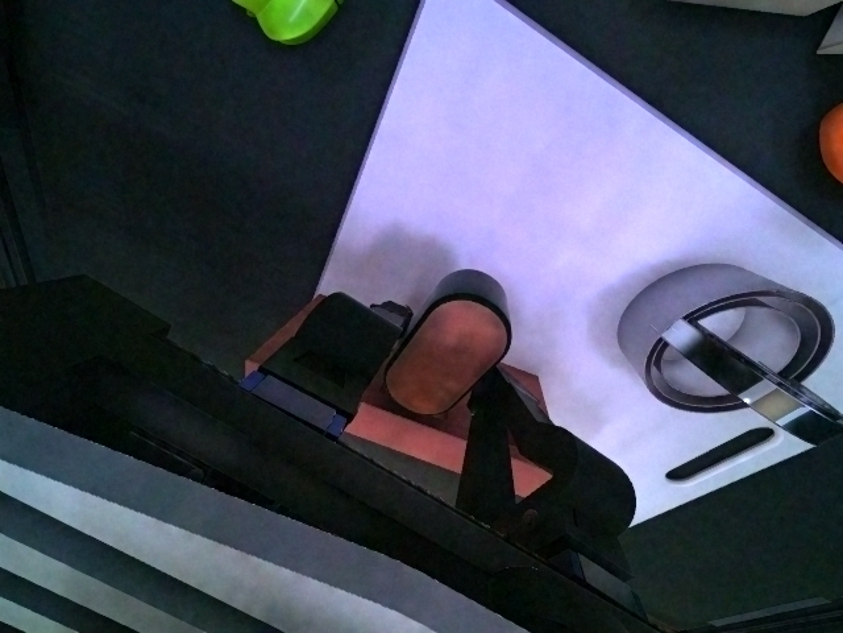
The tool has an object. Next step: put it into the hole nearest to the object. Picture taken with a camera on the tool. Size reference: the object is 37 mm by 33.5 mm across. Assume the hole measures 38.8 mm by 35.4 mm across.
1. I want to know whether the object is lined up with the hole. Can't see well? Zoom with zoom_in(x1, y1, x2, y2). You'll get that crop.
zoom_in(240, 140, 550, 450)
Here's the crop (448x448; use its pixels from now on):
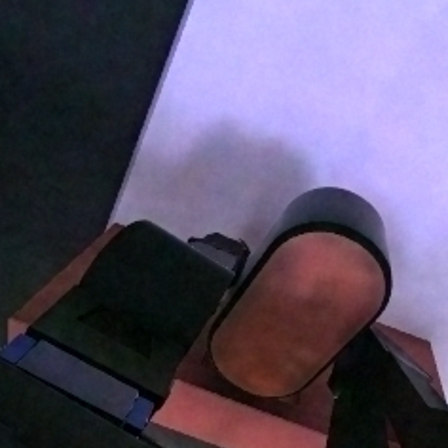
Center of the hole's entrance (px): [257, 354]
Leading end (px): [245, 356]
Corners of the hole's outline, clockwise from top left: [222, 310], [306, 341], [299, 406], [198, 369]
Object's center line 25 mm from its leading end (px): [282, 312]
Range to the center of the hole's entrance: 17.0 cm
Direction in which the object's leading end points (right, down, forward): [-0.51, 0.71, 0.48]
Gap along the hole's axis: 6.7 mm
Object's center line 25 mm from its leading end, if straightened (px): [267, 306]
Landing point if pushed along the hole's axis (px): [240, 368]
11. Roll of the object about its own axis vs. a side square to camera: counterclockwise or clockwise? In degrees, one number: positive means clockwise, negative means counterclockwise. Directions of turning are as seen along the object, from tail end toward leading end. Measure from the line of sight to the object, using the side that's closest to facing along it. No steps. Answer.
-13.7
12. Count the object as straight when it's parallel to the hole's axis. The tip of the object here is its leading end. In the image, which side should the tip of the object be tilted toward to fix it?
Right
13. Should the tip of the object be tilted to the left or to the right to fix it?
The tip should be tilted to the right.
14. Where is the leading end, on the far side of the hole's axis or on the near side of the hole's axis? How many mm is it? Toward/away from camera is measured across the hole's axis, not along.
Near side, 10.5 mm
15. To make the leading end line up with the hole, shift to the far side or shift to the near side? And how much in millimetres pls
Far side, 10.5 mm
